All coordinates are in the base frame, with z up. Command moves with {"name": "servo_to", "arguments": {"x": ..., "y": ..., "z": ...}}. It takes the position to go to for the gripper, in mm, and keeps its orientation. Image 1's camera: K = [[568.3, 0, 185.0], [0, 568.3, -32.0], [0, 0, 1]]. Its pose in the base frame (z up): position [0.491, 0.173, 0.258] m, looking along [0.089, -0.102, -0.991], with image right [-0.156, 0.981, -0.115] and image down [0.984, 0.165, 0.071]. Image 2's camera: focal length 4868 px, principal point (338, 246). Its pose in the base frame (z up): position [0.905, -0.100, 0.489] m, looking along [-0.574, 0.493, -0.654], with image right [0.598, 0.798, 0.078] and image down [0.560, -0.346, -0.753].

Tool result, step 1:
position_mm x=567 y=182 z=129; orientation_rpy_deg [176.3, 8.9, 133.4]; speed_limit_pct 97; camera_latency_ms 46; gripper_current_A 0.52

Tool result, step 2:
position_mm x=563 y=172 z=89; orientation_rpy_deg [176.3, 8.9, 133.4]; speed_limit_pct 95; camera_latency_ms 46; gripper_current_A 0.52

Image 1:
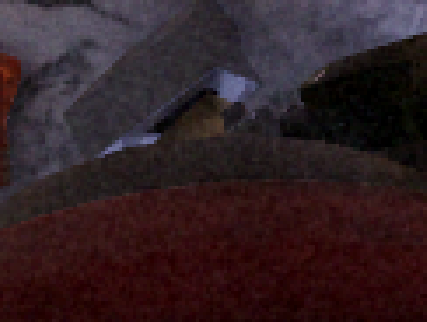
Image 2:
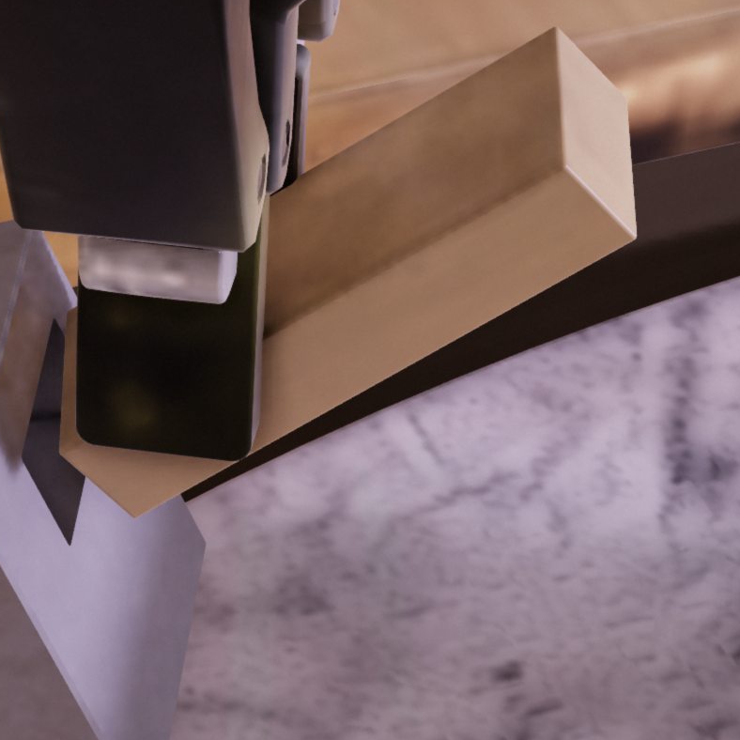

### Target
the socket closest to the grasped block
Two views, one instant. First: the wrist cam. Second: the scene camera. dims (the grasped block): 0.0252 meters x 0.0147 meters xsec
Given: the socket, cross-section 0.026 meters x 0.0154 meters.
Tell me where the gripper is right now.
x=563 y=172 z=89
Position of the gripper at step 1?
x=567 y=182 z=129
